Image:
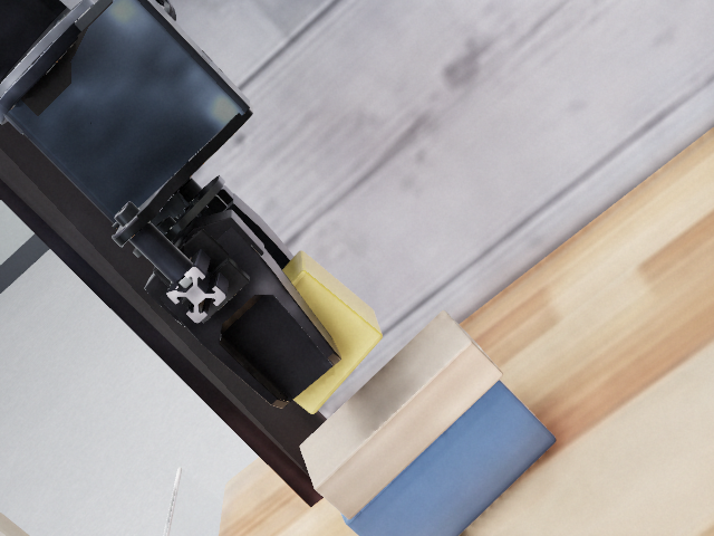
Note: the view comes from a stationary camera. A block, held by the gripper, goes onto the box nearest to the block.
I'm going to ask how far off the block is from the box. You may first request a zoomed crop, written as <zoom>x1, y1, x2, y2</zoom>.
<zoom>220, 186, 570, 536</zoom>
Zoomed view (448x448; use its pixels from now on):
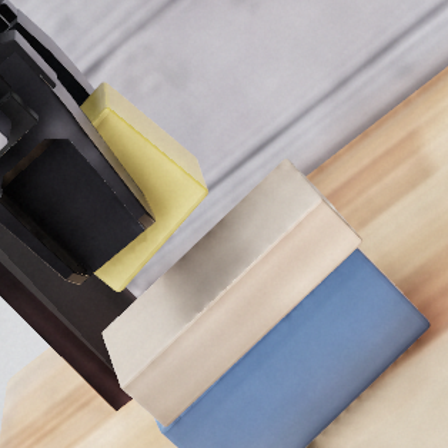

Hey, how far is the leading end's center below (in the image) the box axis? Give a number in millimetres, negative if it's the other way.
0.1

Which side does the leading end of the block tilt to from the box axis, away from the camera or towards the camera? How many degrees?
Towards, 8 degrees

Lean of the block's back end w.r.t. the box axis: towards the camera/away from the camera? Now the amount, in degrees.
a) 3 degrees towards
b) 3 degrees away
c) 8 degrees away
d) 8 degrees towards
c

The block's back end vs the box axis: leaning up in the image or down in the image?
Down

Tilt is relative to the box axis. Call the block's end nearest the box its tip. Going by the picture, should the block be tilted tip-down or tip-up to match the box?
tip-down

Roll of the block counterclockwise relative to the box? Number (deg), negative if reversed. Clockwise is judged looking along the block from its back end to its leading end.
-3

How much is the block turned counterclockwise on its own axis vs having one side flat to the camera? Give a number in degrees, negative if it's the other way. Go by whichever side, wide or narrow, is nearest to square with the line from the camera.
-11
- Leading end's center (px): [160, 225]
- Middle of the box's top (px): [205, 267]
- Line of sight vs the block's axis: 76 degrees
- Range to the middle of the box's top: 32.3 cm
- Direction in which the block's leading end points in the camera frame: [0.75, 0.63, 0.20]
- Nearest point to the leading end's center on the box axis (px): [161, 225]
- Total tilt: 9 degrees
